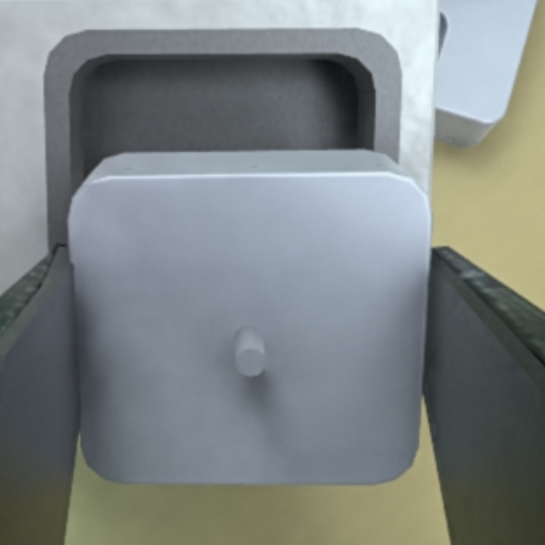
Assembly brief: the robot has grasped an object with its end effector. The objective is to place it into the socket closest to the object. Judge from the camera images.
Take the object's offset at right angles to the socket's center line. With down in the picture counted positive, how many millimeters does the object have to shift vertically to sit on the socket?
-16.3 mm
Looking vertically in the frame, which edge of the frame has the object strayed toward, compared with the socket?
The bottom edge
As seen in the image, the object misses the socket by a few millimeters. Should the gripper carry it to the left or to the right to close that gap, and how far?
To the left, 4.1 mm
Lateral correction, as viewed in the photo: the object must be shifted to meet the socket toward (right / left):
Left
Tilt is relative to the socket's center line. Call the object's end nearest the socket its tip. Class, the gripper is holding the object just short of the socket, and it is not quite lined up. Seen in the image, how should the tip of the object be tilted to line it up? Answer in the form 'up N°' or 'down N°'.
down 6°
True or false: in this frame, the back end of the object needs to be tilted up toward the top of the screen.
True
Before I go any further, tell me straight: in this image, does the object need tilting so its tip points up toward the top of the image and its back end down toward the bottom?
No
